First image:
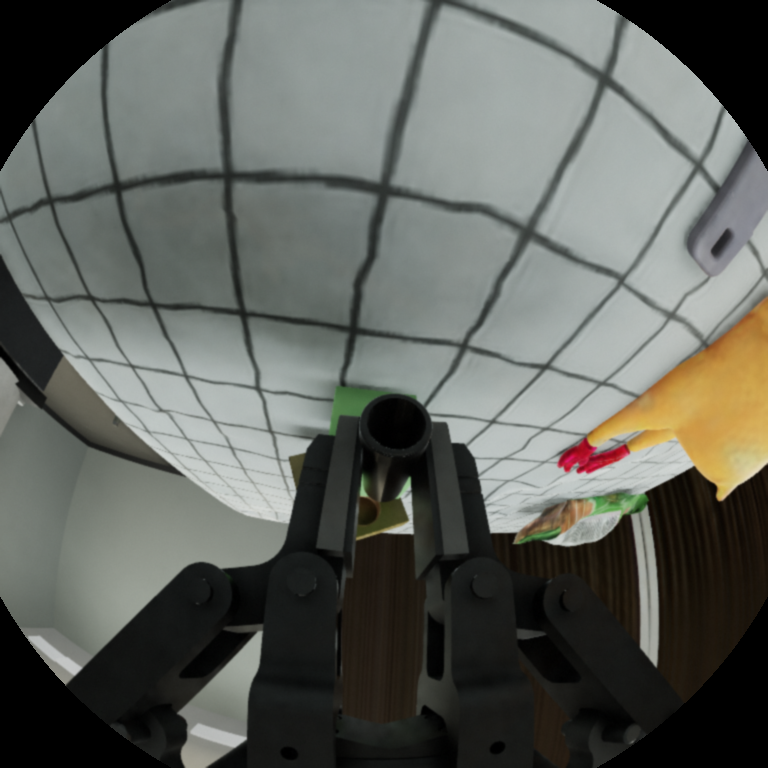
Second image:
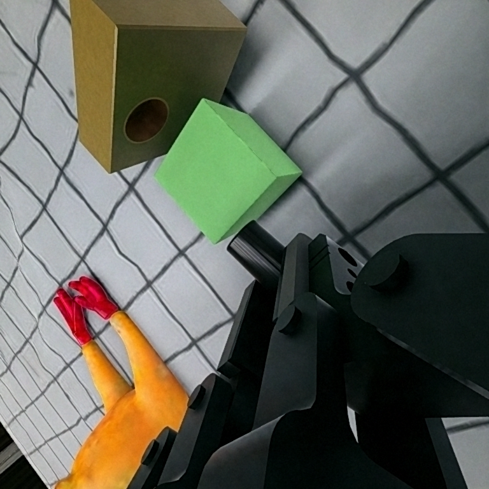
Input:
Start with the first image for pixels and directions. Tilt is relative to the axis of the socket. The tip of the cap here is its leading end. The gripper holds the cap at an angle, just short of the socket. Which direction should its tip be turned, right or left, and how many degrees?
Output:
Left, 4 degrees
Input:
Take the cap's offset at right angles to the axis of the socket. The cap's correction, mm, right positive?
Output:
-3.3 mm
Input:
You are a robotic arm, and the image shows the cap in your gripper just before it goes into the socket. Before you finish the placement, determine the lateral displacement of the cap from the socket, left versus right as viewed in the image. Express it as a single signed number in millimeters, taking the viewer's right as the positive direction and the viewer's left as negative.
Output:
+3.3 mm
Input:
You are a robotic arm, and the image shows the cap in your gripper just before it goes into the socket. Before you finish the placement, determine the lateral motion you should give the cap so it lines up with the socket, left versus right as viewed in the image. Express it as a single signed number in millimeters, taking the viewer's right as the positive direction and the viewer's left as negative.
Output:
-3.3 mm
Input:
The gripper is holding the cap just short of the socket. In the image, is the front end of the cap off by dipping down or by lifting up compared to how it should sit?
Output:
down
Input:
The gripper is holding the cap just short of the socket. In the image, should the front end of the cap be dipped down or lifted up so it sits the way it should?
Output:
up
